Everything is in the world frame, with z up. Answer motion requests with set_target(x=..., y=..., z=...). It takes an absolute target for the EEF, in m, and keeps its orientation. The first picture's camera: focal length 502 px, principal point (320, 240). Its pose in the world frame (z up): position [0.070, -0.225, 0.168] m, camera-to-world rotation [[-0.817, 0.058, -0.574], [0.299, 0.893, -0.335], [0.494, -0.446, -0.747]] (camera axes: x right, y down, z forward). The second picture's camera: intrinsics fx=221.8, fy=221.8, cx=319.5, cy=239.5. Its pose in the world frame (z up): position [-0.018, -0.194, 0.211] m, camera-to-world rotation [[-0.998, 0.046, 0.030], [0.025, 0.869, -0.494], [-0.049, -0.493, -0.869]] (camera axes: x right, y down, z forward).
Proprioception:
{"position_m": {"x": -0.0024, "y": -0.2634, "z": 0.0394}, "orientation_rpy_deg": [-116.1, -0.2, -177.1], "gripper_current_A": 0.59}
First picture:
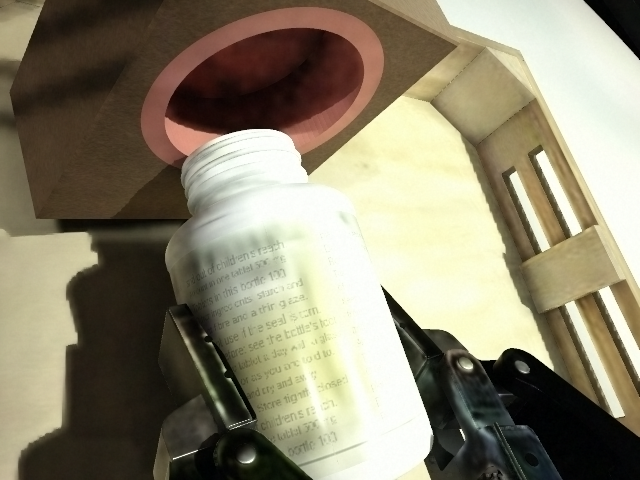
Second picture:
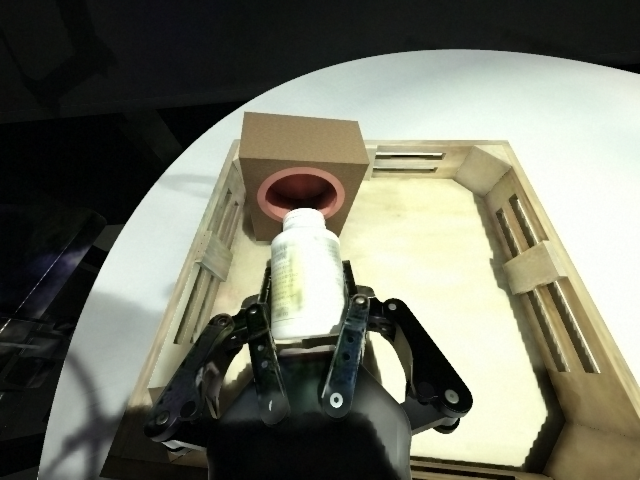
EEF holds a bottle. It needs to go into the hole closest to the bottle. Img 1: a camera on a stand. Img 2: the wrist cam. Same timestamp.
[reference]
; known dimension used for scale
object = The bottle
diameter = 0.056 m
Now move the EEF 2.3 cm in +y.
set_target(x=-0.0024, y=-0.2404, z=0.0394)

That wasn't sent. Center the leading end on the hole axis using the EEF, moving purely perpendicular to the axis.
set_target(x=-0.0034, y=-0.2635, z=0.0609)
